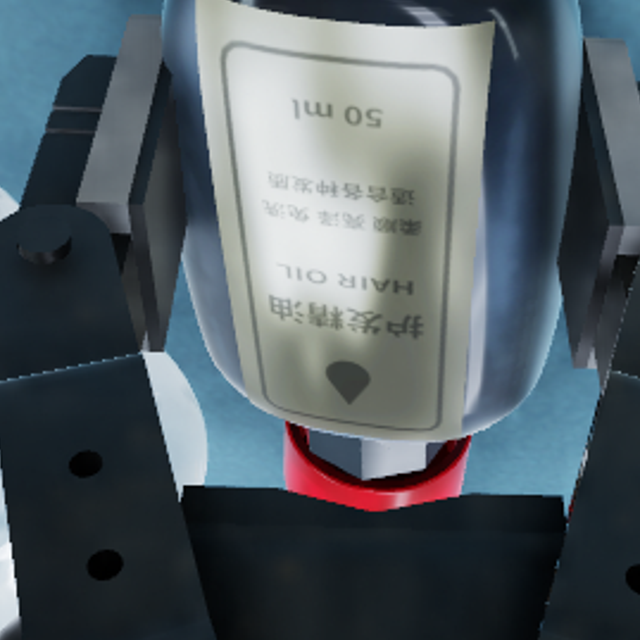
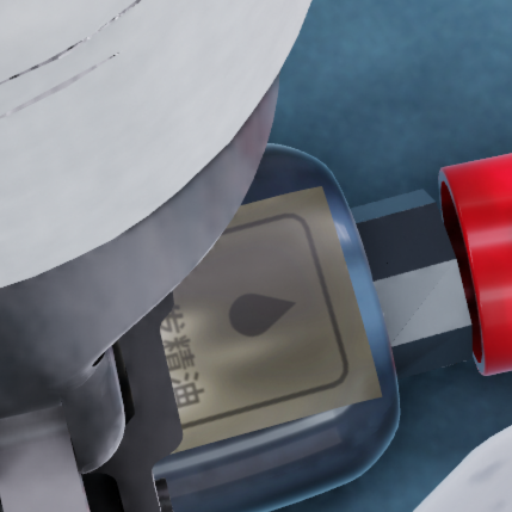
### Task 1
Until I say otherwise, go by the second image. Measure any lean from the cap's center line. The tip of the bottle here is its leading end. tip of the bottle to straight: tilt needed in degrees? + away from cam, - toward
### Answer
-3°
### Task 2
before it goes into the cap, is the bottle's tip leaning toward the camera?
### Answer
no
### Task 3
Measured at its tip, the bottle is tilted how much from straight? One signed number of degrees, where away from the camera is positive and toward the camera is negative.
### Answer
+3°
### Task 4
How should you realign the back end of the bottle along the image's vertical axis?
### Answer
Tilt it up
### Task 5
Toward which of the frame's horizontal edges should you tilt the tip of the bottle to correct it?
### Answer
Toward the bottom edge
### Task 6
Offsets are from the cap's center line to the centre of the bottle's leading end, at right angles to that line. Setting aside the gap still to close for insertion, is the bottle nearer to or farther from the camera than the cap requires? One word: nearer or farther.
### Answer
nearer
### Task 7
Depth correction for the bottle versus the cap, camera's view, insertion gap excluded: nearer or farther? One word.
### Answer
farther
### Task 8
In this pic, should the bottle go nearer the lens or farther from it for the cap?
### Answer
Farther
